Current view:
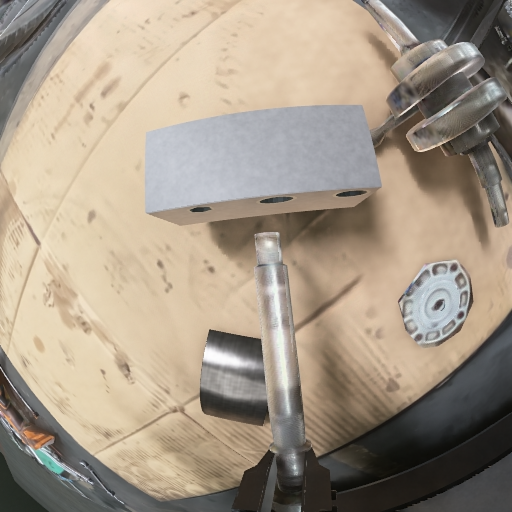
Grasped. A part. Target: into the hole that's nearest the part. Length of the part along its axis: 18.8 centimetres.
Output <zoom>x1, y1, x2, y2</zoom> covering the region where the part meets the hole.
<zoom>190, 190, 380, 380</zoom>
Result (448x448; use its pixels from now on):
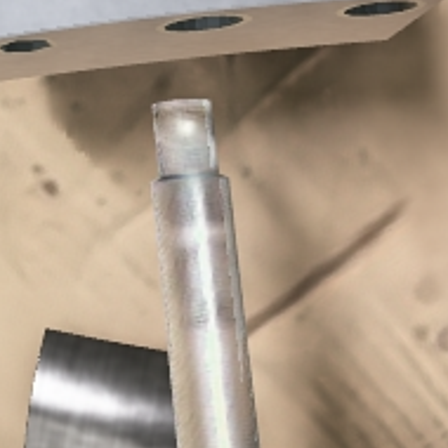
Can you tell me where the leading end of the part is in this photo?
(181, 102)
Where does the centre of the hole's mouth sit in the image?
(203, 23)
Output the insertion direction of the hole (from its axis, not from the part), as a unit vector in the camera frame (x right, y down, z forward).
[-0.10, -0.99, 0.03]
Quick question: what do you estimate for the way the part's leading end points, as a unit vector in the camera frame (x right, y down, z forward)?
[-0.10, -0.99, 0.09]
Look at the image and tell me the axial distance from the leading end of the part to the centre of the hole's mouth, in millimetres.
17 mm
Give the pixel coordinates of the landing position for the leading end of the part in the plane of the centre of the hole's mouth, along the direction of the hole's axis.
(173, 25)
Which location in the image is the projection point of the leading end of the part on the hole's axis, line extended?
(212, 99)
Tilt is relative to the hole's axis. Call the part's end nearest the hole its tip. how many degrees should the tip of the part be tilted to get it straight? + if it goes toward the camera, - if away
+3.8°
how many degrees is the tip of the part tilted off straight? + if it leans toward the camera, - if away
-3.8°
